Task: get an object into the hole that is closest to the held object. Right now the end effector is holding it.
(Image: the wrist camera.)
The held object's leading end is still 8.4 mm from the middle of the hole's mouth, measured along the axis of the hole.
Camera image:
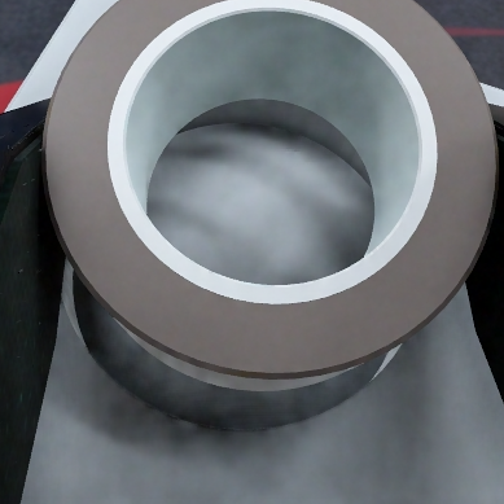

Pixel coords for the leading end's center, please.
(261, 202)

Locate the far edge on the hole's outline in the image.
(263, 79)

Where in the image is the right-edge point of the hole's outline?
(427, 255)

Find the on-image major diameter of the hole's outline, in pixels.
371

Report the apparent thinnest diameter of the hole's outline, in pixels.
349

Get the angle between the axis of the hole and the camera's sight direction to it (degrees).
22

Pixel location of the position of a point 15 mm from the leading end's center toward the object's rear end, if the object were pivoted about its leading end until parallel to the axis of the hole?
(268, 152)

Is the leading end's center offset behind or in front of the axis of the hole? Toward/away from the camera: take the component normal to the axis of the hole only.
Behind

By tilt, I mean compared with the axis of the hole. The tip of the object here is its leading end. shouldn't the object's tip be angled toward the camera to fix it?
yes

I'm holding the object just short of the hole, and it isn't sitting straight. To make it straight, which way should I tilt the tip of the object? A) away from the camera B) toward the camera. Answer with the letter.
B

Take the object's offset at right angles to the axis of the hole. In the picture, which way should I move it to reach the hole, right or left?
left

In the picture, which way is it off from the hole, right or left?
right

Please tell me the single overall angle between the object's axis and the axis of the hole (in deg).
7
